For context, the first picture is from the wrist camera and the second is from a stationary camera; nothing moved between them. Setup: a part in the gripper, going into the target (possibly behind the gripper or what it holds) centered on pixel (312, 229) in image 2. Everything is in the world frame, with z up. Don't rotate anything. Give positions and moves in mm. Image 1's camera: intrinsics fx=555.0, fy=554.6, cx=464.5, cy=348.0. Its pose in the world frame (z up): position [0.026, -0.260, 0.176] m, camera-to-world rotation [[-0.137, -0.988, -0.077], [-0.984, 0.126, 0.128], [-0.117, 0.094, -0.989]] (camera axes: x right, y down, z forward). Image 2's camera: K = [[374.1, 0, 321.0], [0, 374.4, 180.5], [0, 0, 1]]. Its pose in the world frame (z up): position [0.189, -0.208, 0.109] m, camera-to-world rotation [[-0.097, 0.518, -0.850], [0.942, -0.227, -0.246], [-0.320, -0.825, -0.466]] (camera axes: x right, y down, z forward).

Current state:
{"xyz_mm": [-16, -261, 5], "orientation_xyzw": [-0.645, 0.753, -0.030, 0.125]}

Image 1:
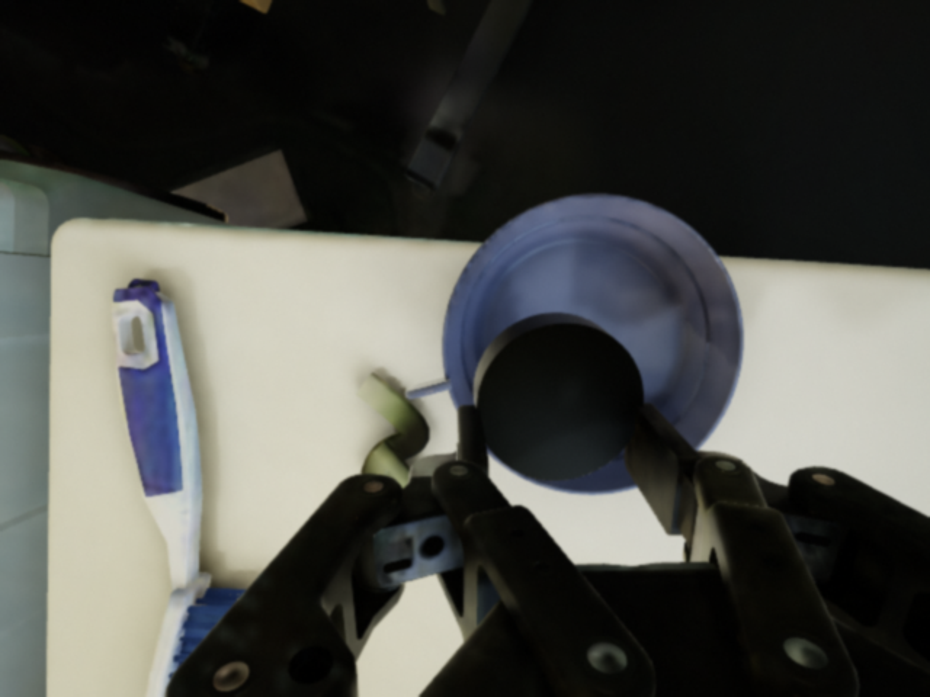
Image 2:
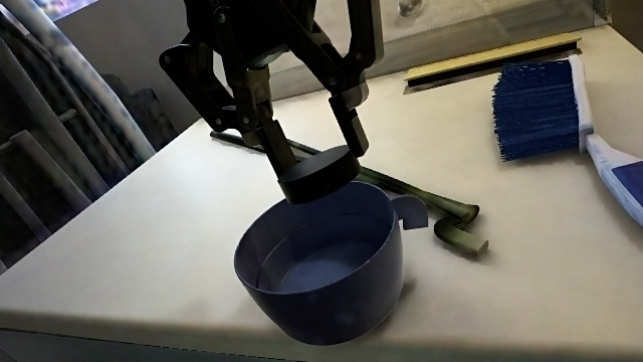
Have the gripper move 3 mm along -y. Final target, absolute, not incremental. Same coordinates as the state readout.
[-16, -264, 5]
